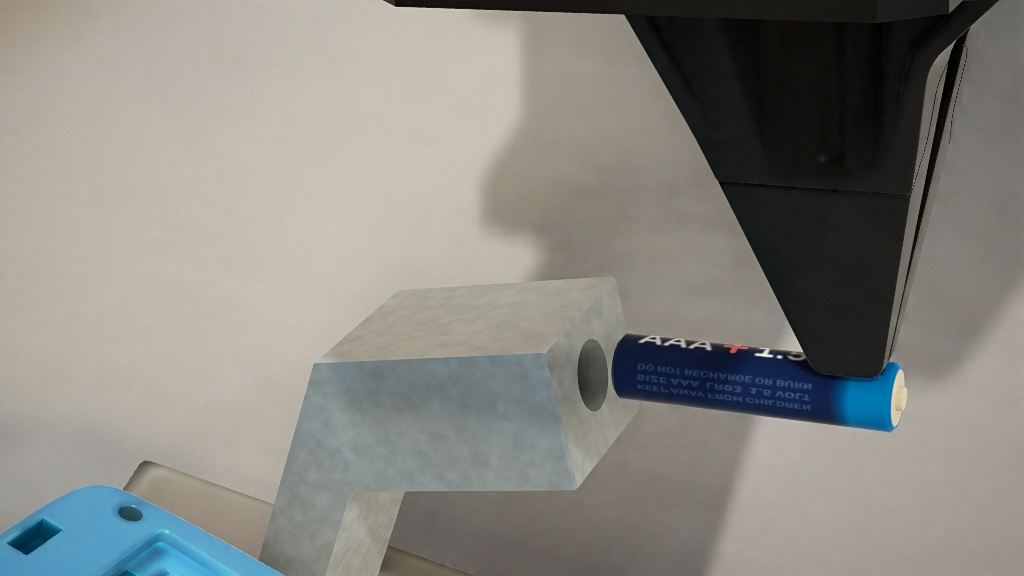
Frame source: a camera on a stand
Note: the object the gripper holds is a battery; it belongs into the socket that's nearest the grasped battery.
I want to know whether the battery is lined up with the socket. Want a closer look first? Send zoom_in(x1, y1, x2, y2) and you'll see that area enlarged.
zoom_in(470, 166, 880, 576)
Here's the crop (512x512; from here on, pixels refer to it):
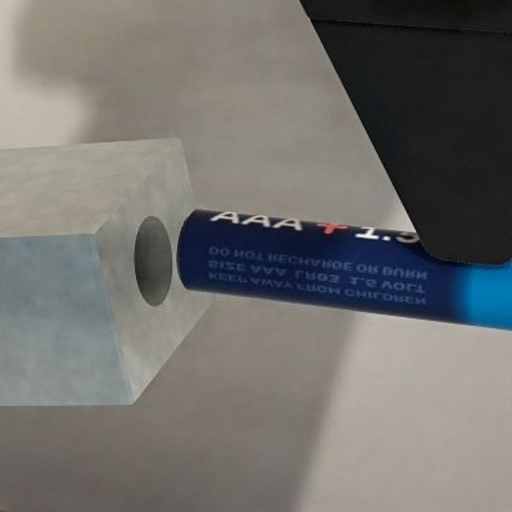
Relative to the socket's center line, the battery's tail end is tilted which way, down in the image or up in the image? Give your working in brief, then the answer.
Leading end at [189, 248]
30 mm back along its center line: [411, 275]
If it were straight, that would be at [407, 240]
The difference has a component of 35.2 px down in the image
At about 7.94 px/mm, that's 35.2 / 7.94 = 4.4 mm
Its tail end leans asin(4.4 / 30) = 8° that way, so its leading end points up in the image
Answer: Down
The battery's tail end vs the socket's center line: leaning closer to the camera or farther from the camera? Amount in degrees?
Farther, 4°
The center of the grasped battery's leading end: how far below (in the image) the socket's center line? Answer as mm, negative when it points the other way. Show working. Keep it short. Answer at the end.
Leading end at [189, 248], socket at [153, 261]
Gap along the axis ≈ 5.6 mm
Pushed straight in, it lands at [151, 250]
Its miss has a component of 10.8 px up in the image
Scale that way ≈ 7.53 px/mm
Offset = 10.8 / 7.53 = 1.4 mm
Answer: -1.4
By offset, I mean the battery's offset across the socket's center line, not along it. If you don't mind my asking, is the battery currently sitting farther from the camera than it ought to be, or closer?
closer
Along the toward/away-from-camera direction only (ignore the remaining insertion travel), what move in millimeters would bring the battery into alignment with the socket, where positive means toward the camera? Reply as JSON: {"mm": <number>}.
{"mm": -0.7}
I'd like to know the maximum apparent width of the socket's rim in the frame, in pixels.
91 px
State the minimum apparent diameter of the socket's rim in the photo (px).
38 px
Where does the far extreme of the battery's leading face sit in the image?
[204, 248]
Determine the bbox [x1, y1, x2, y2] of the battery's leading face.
[174, 207, 204, 289]
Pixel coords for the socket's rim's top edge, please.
[151, 215]
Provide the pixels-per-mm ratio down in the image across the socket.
7.5
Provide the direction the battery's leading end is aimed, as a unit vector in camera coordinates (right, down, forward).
[-0.91, -0.09, 0.41]
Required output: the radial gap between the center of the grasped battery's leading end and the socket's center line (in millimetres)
1.6 mm
